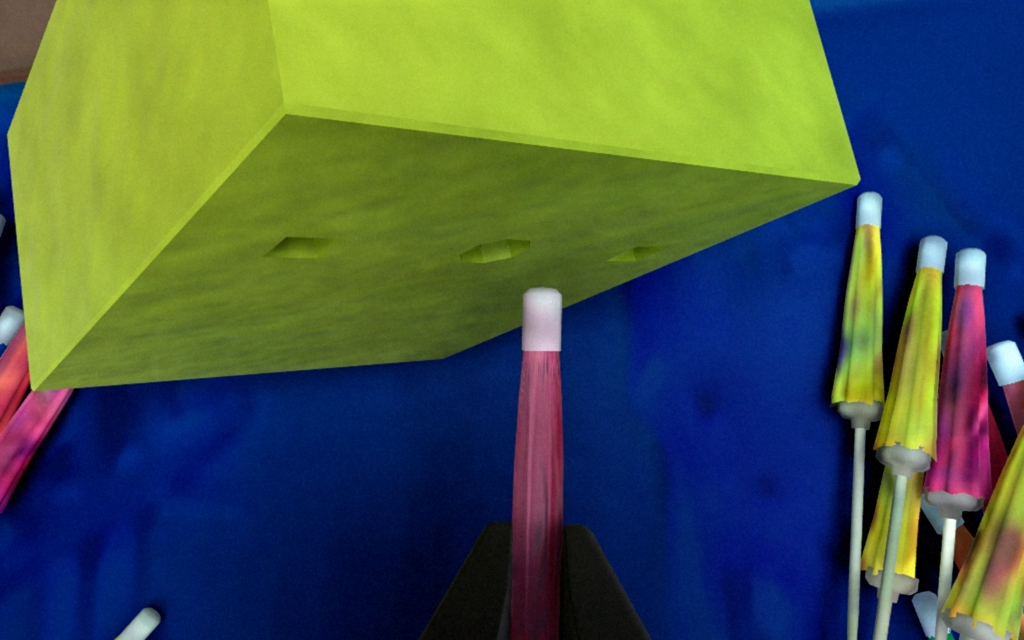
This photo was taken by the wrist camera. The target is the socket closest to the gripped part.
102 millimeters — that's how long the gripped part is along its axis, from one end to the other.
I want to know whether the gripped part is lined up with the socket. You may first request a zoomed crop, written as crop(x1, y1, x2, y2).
crop(320, 230, 650, 560)
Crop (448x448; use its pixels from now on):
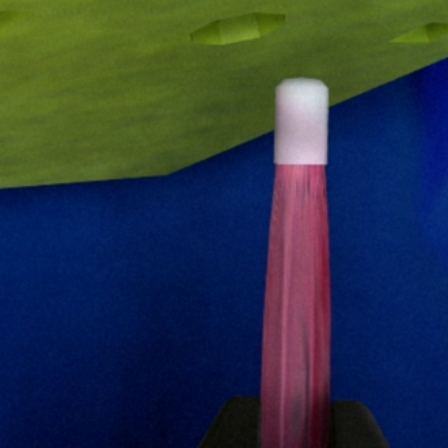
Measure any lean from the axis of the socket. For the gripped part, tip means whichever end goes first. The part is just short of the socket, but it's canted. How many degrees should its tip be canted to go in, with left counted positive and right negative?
+13°
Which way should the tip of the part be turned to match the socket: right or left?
Left
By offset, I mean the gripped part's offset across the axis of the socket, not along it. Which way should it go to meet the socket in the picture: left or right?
Left
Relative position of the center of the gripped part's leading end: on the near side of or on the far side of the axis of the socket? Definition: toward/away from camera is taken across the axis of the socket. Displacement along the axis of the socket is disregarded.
far side
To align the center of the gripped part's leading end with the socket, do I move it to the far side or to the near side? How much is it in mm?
near side, 2 mm
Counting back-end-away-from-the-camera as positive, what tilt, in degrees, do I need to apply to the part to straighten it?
-10 degrees
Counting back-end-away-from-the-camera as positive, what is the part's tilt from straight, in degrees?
10 degrees
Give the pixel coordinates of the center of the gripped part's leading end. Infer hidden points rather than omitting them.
[302, 77]
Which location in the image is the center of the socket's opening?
[238, 29]
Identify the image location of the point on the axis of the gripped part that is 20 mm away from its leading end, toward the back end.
[297, 285]
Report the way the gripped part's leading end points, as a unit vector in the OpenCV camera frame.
[0.02, -1.00, 0.01]
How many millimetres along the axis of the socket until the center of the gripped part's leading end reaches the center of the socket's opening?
5 mm
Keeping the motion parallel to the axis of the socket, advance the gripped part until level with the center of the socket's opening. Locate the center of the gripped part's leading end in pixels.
[291, 24]
